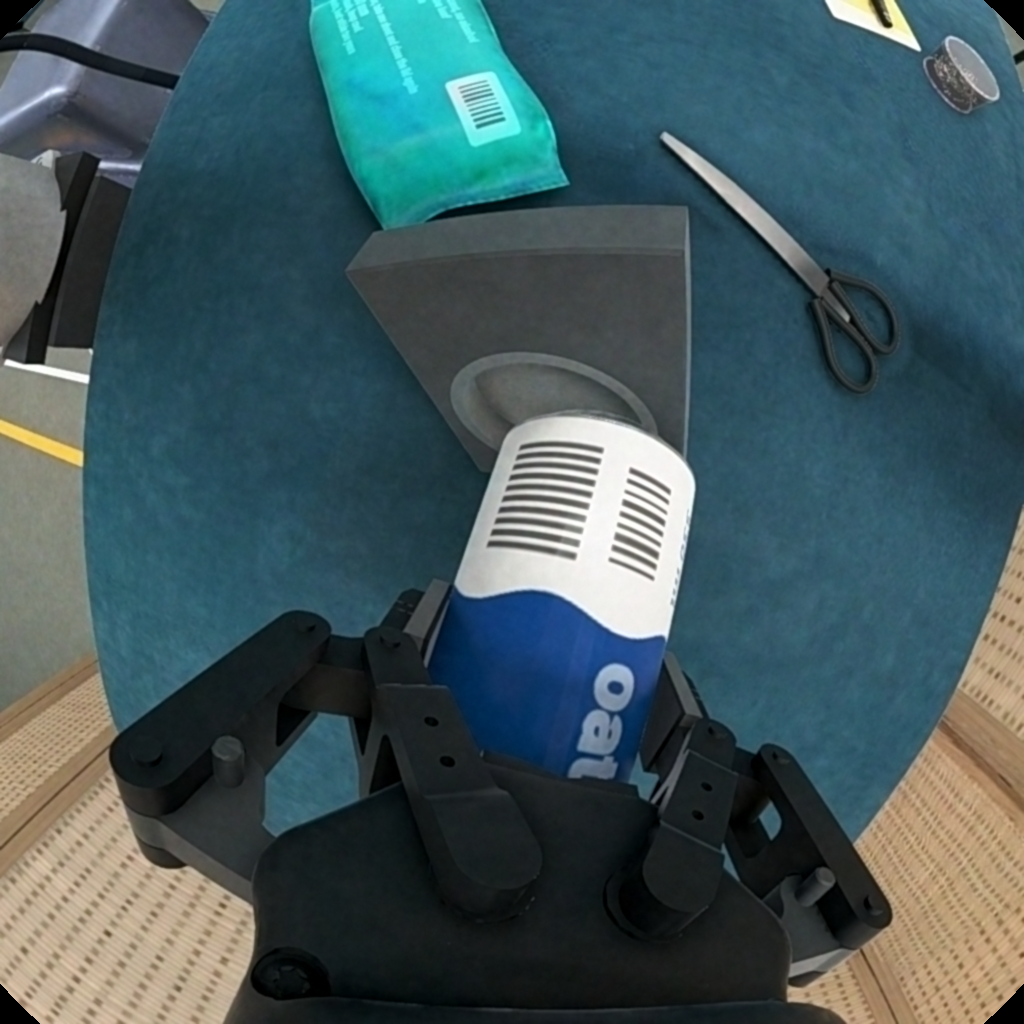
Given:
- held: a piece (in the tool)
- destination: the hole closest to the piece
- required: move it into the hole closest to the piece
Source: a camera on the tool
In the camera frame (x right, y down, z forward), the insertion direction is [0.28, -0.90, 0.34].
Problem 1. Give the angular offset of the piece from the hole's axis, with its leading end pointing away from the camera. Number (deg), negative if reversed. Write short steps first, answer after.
If it were straight, the piece would be seen about 61° from end-on
It's seen about 60° from end-on
Its back end leans 61 - 60 = 1° closer to the camera, so its leading end points farther from the camera
Final answer: 1

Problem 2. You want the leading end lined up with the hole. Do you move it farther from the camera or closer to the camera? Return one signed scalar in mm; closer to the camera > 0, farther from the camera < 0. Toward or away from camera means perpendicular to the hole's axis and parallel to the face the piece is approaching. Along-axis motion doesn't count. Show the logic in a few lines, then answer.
Leading end at (602, 453), hole at (551, 424)
Gap along the axis ≈ 8.5 mm
Pushed straight in, it lands at (607, 432)
Its miss has a component of 6.1 px closer to the camera
Scale that way ≈ 1.49 px/mm
Offset = 6.1 / 1.49 = 4.1 mm
Final answer: -4.1

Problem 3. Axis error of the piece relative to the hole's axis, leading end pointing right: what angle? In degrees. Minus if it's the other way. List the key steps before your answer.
Leading end at (602, 453)
50 mm back along its center line: (565, 595)
If it were straight, that would be at (567, 595)
The difference has a component of 2.0 px left
At about 3.31 px/mm, that's 2.0 / 3.31 = 0.6 mm
Its back end leans asin(0.6 / 50) = 1° that way, so its leading end points right
Final answer: 1

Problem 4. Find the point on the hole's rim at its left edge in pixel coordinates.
(463, 402)

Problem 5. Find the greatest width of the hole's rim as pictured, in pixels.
187 px

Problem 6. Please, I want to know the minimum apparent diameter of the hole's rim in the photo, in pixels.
98 px

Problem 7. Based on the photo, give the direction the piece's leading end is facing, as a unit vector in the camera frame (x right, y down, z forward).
[0.29, -0.89, 0.34]
